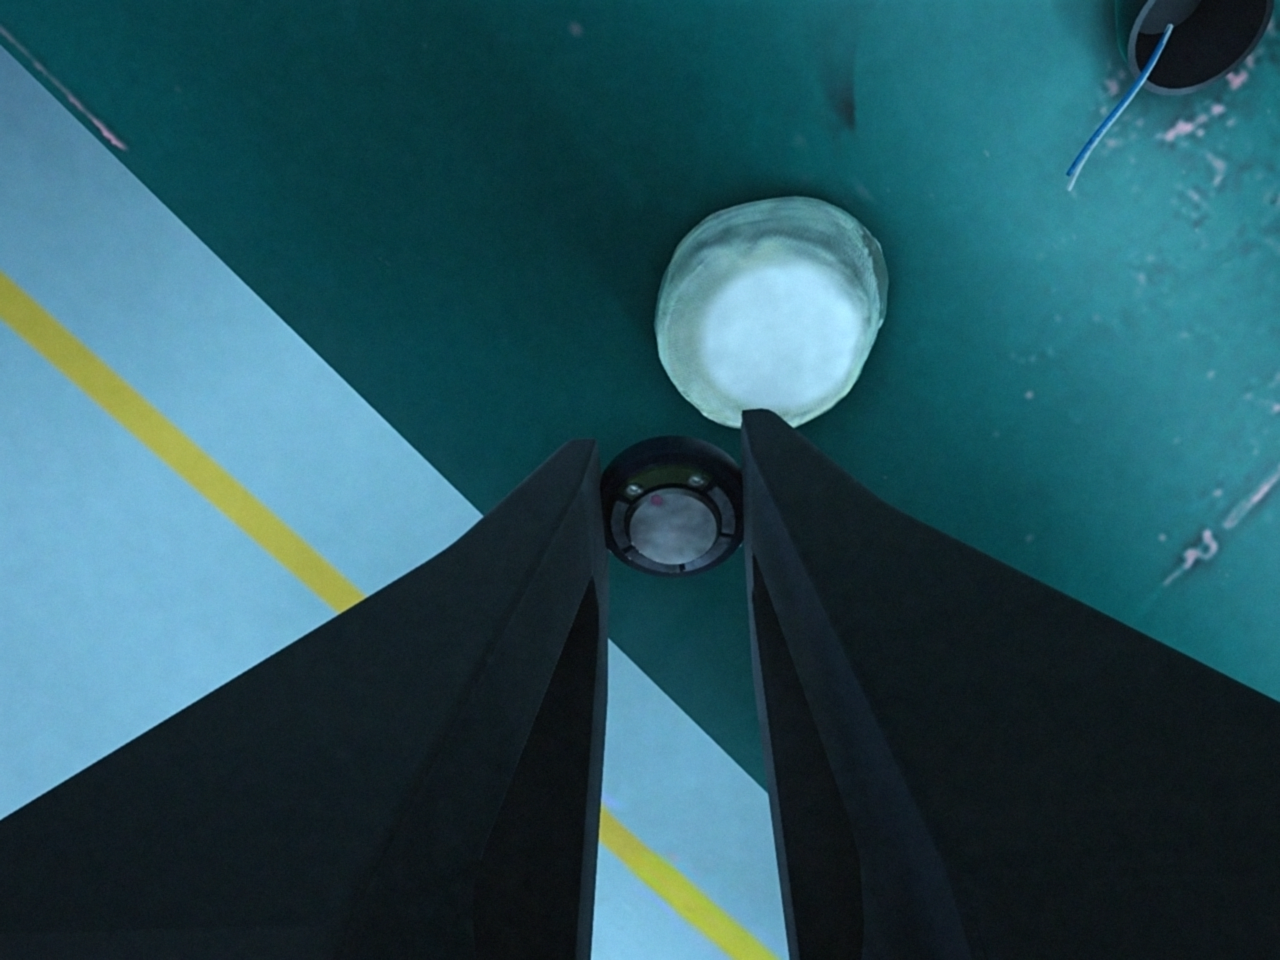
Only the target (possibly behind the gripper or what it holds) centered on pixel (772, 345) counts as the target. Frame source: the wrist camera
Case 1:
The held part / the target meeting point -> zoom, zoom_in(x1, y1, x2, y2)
zoom_in(450, 90, 1010, 650)
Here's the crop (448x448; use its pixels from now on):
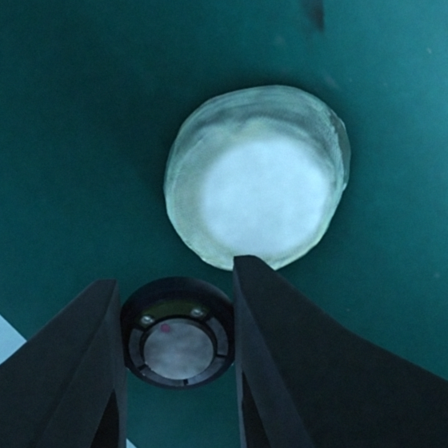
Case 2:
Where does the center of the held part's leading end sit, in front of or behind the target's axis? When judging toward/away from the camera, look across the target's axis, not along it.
Behind
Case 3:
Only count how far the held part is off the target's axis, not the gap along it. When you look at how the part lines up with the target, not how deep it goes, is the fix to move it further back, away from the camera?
No
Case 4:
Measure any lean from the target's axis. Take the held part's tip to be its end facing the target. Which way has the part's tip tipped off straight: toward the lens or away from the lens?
Toward the lens, by 3°.
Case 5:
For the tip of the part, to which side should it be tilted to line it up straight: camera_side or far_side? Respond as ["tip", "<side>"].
["tip", "far_side"]
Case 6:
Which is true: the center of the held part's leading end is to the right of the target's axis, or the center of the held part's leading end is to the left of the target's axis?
Left
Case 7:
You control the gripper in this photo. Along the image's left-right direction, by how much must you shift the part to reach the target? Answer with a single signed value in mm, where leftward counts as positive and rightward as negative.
-11.7 mm
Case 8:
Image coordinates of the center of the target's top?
(257, 204)
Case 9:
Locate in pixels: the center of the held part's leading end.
(178, 328)
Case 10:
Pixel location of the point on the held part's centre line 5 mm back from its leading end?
(178, 351)
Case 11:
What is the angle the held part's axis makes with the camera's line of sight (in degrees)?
35
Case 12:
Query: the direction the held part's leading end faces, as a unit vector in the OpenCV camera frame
[0.02, -0.55, 0.83]
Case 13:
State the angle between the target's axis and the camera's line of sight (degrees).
24
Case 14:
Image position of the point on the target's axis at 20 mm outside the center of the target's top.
(270, 273)
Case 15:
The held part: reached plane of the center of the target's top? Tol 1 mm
No
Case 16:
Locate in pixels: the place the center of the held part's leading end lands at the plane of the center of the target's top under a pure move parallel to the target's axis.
(178, 274)
